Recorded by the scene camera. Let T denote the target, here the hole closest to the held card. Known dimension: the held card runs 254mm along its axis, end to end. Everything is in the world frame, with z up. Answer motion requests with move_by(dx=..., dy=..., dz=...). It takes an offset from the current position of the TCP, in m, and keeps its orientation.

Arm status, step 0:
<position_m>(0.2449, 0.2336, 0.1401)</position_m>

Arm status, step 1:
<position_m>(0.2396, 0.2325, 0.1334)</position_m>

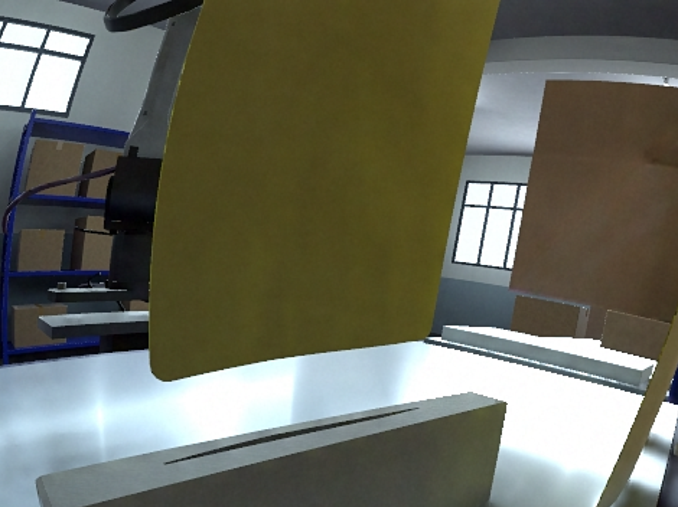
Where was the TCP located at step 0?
(0.2449, 0.2336, 0.1401)

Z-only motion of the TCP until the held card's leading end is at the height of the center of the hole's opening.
move_by(dx=0.0000, dy=0.0000, dz=-0.0178)

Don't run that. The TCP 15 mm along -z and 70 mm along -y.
move_by(dx=0.0000, dy=-0.0700, dz=-0.0150)
